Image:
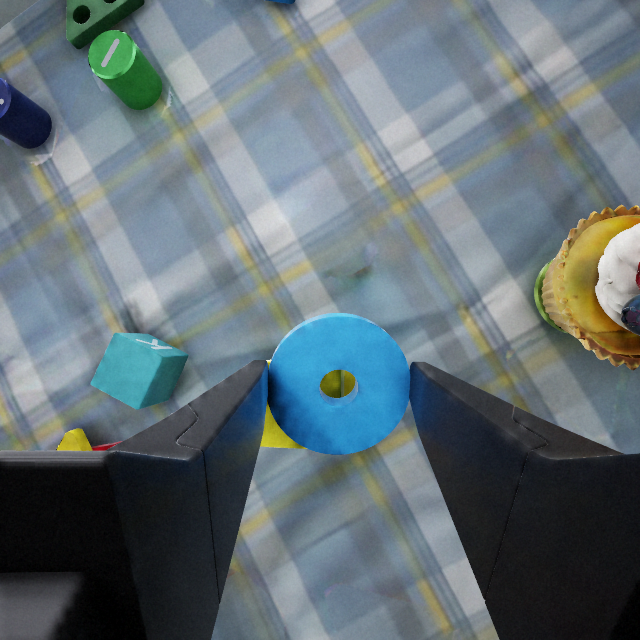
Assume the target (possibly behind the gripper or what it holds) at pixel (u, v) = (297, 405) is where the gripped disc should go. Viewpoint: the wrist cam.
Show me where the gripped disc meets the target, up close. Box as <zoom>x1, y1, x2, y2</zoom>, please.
<zoom>230, 220, 500, 490</zoom>
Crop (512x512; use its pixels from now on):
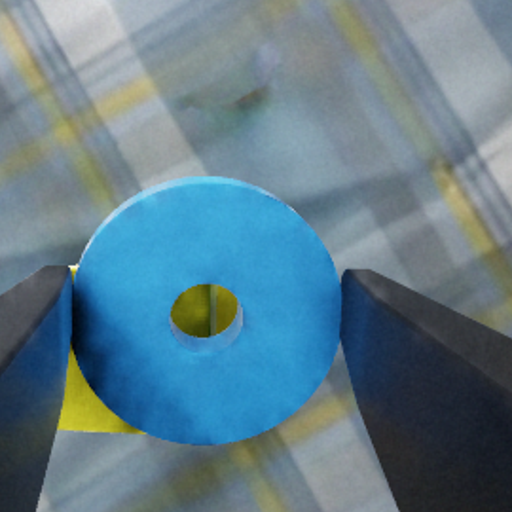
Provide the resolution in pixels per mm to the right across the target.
5.4
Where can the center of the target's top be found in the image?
[128, 352]
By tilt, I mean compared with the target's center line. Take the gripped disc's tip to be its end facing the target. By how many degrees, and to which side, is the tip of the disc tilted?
8.1° to the left
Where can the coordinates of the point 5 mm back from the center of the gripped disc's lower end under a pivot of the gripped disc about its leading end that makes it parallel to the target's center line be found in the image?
[200, 306]
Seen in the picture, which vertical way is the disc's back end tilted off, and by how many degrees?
Down, 13.9°
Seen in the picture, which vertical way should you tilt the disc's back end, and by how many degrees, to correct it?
Up, 13.9°
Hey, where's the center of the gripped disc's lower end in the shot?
[203, 303]
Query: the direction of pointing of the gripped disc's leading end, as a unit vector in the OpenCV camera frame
[-0.03, -0.18, 0.98]
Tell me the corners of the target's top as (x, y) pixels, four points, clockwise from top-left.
[51, 267], [213, 273], [208, 440], [45, 429]
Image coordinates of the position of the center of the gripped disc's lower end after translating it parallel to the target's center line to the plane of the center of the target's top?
[206, 298]
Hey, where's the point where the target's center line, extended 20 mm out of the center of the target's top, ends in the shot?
[106, 374]
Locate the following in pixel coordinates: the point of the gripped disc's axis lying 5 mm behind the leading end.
[205, 313]
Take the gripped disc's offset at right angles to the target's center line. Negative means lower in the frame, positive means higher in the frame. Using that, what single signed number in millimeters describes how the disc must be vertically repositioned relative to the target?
-10.0 mm
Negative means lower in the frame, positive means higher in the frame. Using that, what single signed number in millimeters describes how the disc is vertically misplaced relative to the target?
+10.0 mm
